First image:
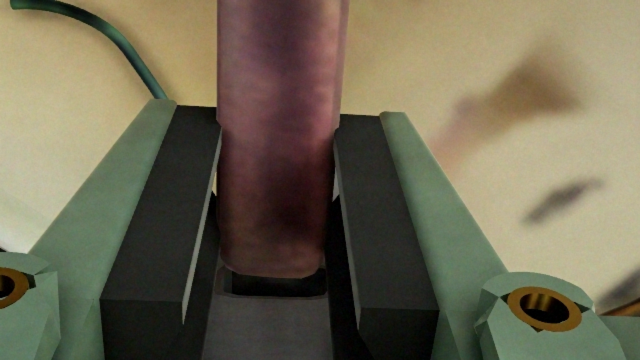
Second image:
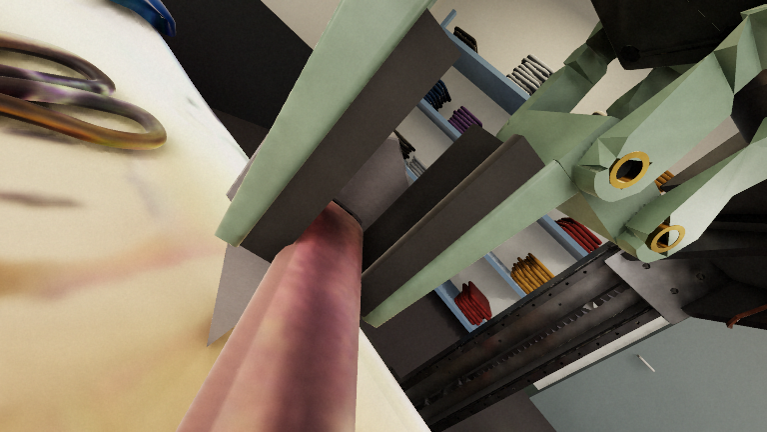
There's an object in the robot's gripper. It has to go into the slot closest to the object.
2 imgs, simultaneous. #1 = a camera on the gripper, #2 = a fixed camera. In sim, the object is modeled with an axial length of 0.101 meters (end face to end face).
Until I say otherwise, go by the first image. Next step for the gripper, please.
Shift the object 2.6 mm away from the camera. Then slide it straight in.
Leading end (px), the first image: [275, 270]
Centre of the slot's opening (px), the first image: [276, 280]
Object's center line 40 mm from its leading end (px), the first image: [283, 36]
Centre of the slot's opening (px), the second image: [329, 213]
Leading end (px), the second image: [334, 214]
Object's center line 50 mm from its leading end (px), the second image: [285, 397]
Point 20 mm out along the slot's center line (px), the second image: [318, 249]
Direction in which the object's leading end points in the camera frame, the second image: [-0.06, -0.46, 0.88]
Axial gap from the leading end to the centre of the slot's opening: 3.9 mm
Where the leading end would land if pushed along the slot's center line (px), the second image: [335, 208]
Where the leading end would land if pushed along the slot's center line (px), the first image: [274, 288]
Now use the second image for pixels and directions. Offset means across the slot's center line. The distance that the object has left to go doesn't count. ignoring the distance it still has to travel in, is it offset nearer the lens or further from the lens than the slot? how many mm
nearer the lens, 2.2 mm
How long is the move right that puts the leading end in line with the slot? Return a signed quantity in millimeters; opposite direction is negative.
-1.4
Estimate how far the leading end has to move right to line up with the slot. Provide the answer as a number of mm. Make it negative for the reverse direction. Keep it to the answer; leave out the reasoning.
-1.4
